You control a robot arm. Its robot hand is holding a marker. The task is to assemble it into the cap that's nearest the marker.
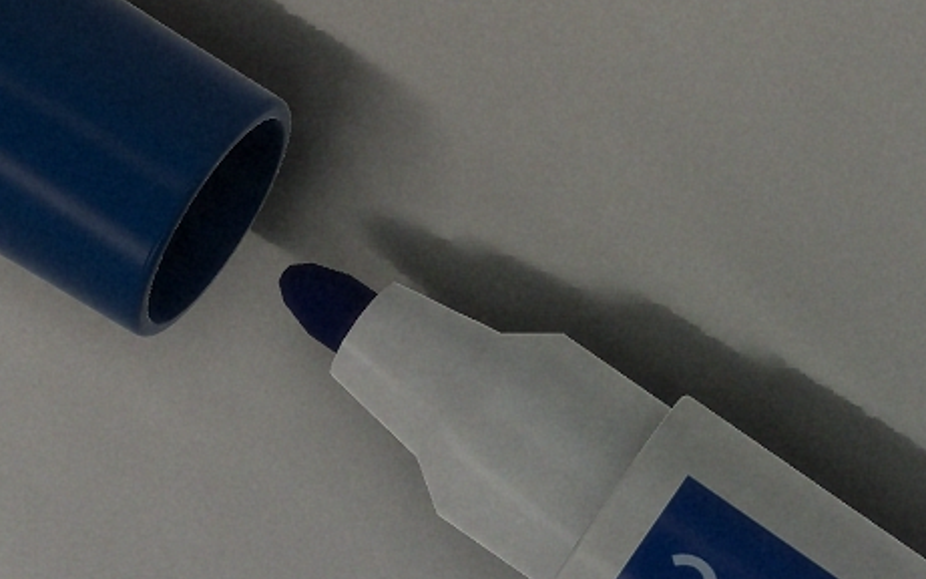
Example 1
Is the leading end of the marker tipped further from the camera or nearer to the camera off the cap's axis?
Further
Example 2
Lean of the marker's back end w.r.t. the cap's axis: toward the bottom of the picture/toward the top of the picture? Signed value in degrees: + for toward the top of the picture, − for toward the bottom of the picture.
-3
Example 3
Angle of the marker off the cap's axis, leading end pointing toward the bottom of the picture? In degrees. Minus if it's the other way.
-3
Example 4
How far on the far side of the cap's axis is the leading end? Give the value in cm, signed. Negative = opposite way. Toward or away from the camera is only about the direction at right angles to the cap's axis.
0.3
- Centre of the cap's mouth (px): [217, 222]
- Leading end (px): [282, 272]
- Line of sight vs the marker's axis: 76 degrees
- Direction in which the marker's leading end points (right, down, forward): [-0.82, -0.57, 0.02]
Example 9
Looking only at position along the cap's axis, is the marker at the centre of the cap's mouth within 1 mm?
No
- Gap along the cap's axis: 0.4 cm
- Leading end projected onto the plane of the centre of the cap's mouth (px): [222, 235]
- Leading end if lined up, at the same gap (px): [279, 259]
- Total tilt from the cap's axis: 4 degrees
